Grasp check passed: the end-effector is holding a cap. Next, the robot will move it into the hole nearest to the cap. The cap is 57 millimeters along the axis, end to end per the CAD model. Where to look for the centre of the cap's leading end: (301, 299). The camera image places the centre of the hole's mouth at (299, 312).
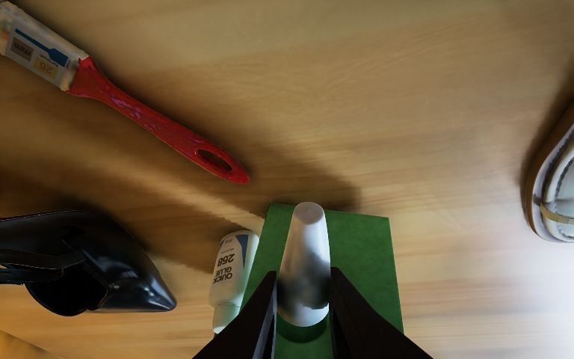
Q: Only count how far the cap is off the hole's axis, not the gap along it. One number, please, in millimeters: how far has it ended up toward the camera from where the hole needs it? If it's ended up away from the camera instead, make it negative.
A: +5.6 mm
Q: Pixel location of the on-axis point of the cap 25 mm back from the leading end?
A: (304, 268)
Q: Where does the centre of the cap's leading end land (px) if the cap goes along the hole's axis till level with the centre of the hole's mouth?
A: (299, 324)
